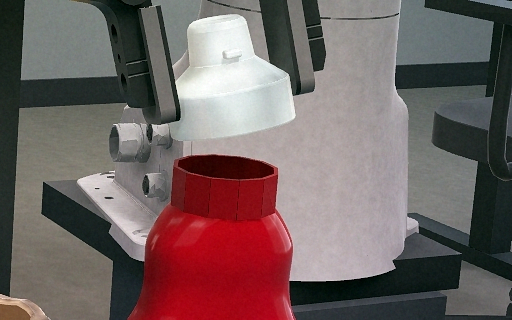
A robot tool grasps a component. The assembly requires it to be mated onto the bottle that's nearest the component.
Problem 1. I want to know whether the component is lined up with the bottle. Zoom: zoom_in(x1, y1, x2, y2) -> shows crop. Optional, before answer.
zoom_in(100, 0, 340, 240)
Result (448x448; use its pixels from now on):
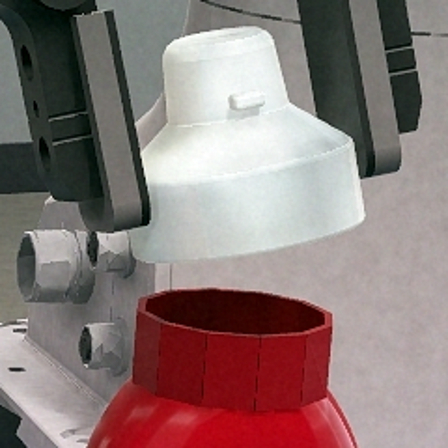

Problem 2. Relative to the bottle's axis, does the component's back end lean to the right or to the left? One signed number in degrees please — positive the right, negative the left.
-14

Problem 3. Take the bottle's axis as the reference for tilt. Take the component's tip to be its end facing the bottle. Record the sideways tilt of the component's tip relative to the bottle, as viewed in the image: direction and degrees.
Right, 14°

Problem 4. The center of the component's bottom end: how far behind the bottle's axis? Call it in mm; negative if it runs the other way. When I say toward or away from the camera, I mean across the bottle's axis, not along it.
-3

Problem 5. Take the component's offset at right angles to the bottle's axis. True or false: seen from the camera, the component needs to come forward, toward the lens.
False
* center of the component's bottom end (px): (249, 237)
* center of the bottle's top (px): (234, 311)
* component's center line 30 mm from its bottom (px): (221, 69)
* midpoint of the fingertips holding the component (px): (237, 167)
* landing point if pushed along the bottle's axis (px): (242, 315)
